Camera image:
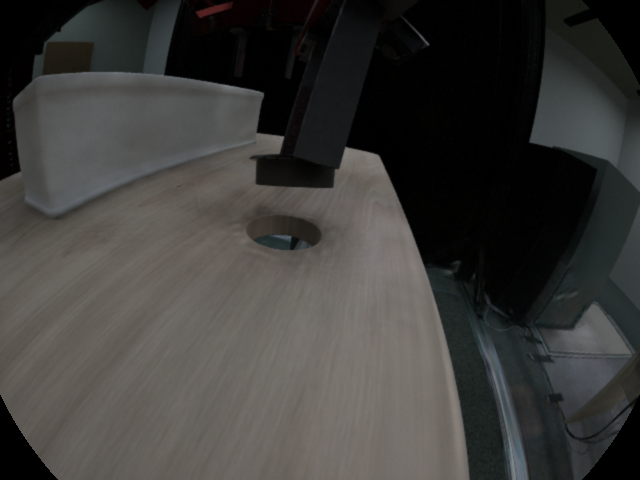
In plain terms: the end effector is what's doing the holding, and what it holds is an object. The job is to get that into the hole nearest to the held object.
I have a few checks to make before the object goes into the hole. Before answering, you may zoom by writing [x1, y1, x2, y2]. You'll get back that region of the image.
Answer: [190, 120, 350, 280]
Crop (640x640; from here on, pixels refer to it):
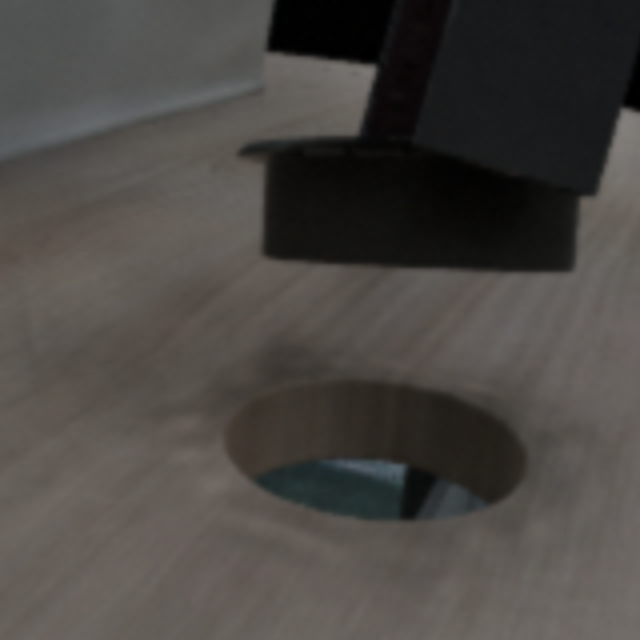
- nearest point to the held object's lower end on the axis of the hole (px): [397, 258]
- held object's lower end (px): [418, 261]
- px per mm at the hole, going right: 6.8
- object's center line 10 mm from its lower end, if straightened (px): [428, 190]
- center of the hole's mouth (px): [376, 438]
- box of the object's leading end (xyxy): [261, 253, 575, 272]
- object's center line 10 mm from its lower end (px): [422, 187]
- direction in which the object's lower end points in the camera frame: [-0.06, 0.97, 0.25]

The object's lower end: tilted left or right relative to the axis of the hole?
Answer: right

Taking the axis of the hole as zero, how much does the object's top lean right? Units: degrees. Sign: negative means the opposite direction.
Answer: -4.5

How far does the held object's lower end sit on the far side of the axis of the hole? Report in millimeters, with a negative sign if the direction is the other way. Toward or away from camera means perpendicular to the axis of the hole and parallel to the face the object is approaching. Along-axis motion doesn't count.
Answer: 0
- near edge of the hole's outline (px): [366, 518]

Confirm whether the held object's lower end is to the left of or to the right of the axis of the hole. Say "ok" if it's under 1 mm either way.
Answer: right

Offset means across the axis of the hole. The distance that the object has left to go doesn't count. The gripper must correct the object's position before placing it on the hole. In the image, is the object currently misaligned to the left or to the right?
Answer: To the right

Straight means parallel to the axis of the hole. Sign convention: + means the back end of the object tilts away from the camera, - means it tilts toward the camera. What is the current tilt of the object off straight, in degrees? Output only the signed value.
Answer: +14.0

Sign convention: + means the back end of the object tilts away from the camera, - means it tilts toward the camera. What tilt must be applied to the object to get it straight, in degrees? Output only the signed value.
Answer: -14.0
